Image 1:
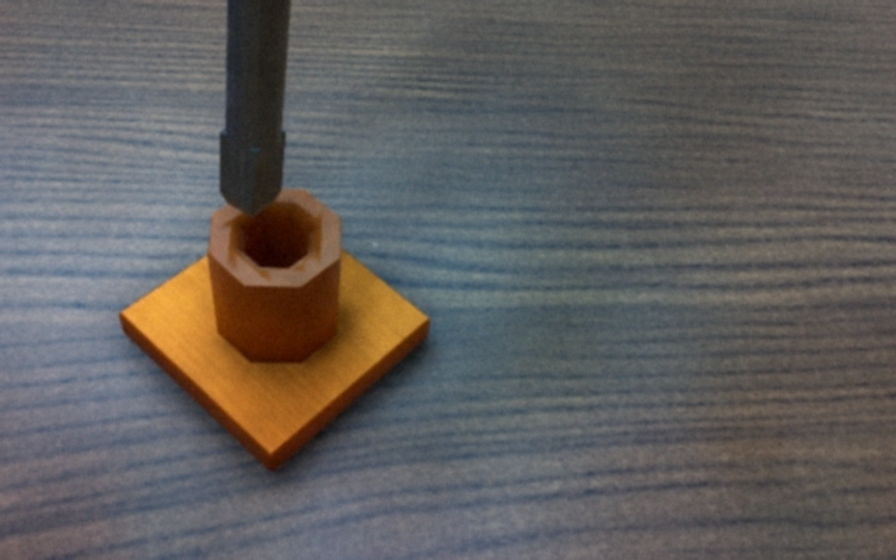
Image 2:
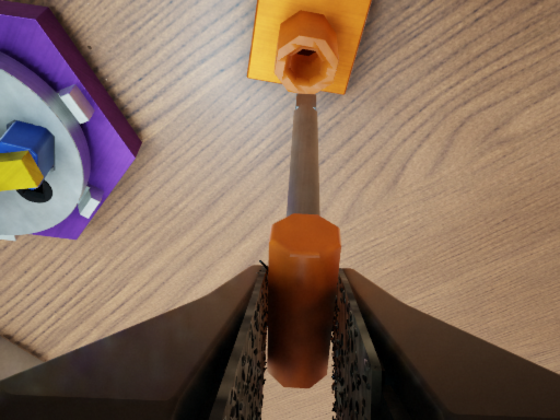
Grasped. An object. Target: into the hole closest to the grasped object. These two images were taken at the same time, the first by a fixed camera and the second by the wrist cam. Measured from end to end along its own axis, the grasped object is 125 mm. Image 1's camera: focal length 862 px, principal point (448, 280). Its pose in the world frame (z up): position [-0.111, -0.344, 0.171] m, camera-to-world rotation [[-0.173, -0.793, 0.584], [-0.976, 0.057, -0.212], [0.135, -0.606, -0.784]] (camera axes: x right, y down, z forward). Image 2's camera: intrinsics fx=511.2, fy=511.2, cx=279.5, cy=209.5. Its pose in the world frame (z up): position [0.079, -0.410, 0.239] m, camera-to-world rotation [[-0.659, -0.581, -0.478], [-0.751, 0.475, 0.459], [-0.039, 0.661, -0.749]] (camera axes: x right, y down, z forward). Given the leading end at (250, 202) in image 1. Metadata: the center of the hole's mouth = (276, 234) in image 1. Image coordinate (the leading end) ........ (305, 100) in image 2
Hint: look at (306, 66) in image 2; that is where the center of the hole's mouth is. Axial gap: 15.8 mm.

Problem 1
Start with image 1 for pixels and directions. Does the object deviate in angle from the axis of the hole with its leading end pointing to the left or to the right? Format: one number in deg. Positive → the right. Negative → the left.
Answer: -4
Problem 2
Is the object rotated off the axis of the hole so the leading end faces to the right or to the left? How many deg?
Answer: 4 degrees left
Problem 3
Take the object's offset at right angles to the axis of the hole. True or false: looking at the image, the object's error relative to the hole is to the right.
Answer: False
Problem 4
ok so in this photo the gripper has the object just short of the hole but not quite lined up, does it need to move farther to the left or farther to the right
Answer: farther to the right
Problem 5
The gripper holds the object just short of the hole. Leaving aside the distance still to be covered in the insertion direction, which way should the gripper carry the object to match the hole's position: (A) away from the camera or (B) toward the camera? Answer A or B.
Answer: A
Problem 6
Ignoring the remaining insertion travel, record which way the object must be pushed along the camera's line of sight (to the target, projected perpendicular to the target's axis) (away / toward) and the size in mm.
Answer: Away, 5.6 mm
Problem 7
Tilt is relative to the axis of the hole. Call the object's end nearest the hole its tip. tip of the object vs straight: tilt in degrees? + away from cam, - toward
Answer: -6°
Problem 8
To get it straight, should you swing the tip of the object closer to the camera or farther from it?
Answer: farther
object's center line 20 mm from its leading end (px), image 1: (254, 112)
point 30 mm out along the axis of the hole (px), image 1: (272, 123)
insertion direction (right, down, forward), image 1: [-0.13, 0.61, 0.78]
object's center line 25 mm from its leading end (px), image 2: (305, 126)
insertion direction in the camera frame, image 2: [0.04, -0.66, 0.75]
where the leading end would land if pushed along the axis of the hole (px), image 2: (305, 82)
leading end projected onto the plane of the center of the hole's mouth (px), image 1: (253, 257)
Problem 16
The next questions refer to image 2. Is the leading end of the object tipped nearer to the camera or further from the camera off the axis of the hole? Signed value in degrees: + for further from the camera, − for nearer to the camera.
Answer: 8
